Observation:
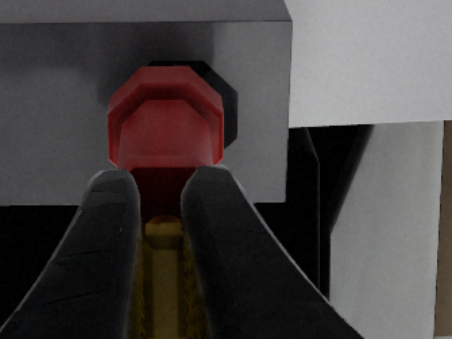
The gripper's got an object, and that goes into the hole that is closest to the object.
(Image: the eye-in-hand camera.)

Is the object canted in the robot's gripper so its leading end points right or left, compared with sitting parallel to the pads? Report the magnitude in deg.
Right, 1.1°
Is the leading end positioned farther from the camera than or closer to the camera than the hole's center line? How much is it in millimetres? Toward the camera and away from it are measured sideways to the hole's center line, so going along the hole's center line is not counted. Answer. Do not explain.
Closer, 3 mm
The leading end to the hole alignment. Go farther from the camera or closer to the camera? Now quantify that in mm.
Farther, 3 mm
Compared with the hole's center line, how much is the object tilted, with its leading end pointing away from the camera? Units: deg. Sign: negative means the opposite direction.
2.1
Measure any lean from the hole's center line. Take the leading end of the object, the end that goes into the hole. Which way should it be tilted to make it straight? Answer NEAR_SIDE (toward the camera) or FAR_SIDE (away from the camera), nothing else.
NEAR_SIDE
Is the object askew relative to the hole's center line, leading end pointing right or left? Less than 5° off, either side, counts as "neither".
neither
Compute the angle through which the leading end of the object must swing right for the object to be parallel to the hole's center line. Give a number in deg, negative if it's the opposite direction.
-0.5
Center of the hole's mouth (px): [177, 116]
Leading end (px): [165, 116]
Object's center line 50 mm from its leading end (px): [165, 273]
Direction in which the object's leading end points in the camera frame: [0.01, -0.33, 0.94]
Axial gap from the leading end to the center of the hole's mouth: 6 mm
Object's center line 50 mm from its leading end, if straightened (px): [169, 285]
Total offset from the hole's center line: 4 mm
